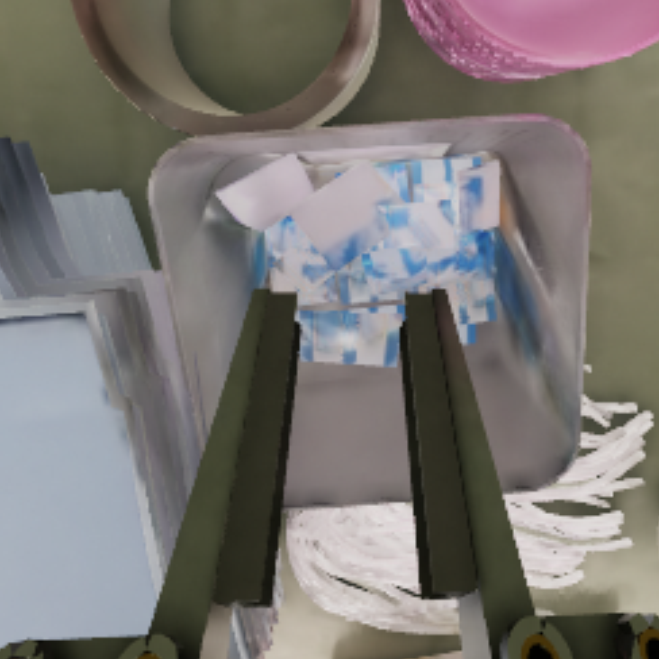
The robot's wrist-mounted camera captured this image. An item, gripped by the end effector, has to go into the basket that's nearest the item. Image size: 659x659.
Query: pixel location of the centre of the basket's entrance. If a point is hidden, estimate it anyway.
(382, 335)

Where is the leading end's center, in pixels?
(350, 334)

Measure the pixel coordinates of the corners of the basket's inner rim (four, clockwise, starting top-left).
(145, 148), (587, 116), (572, 484), (215, 513)

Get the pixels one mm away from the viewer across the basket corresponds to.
2.8

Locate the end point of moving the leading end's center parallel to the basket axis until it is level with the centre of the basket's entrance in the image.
(350, 327)

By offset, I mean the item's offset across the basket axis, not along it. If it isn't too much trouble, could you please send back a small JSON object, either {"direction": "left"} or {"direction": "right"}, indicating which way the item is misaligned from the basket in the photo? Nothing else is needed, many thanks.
{"direction": "left"}

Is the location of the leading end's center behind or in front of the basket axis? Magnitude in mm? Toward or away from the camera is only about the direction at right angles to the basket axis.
3.0 mm in front

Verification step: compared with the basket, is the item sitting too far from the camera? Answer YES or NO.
NO

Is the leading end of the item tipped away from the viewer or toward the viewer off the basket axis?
toward

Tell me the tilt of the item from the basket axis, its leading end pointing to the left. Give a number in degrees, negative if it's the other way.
-2
